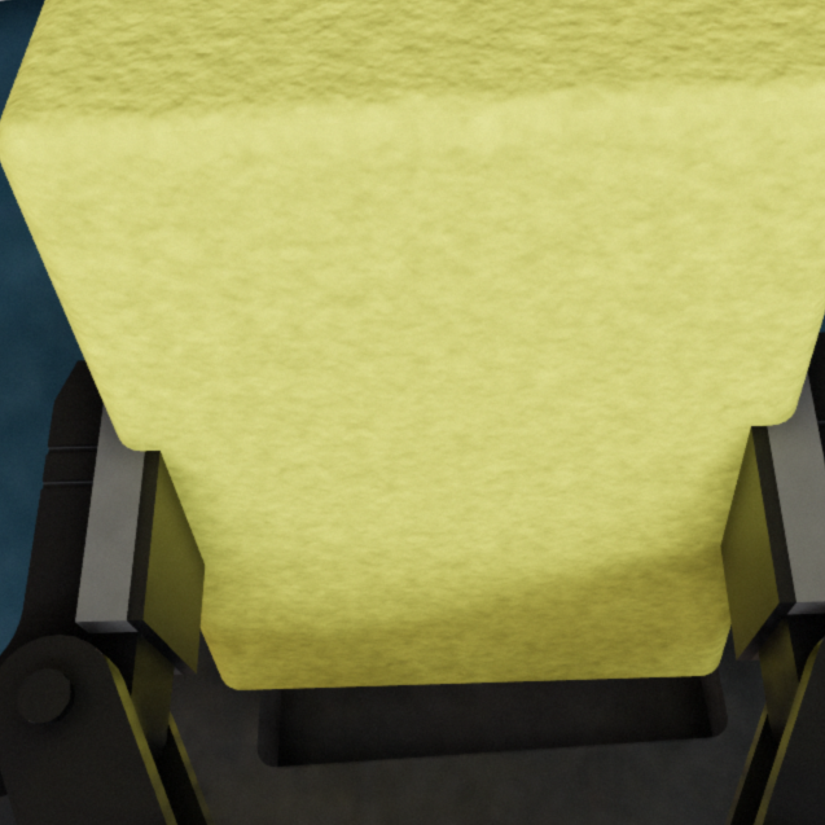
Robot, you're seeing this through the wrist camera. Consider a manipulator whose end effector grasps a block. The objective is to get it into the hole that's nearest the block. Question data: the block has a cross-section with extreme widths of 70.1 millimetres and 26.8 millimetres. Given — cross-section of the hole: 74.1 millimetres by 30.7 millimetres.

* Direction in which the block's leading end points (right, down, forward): [0.06, 0.64, 0.77]
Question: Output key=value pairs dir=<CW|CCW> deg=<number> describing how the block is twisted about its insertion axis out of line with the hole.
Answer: dir=CW deg=2
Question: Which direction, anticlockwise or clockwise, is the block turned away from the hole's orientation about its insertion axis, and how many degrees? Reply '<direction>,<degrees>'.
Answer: clockwise,2
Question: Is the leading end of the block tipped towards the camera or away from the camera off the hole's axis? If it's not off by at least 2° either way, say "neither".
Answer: neither
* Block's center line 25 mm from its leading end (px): (461, 511)
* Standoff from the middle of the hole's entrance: 22.1 mm
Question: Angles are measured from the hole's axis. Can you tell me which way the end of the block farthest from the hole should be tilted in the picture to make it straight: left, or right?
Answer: Left
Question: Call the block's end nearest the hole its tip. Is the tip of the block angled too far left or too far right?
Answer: Too far left
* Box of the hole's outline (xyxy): [255, 562, 731, 768]
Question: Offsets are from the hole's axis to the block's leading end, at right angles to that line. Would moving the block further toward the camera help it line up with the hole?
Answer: No
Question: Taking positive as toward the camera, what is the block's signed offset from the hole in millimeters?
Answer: +1.6 mm
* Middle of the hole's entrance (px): (485, 660)
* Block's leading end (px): (466, 605)
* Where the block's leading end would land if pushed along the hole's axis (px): (475, 671)
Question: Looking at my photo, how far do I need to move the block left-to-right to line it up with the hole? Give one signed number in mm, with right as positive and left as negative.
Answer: +1.8 mm
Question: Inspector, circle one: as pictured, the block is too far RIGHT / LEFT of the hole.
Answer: Left
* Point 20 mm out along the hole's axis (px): (478, 601)
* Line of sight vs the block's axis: 29°
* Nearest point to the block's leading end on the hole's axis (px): (477, 595)
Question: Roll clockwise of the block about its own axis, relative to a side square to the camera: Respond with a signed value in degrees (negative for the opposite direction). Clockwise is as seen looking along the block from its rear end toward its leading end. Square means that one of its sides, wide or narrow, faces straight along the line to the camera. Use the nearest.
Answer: 1
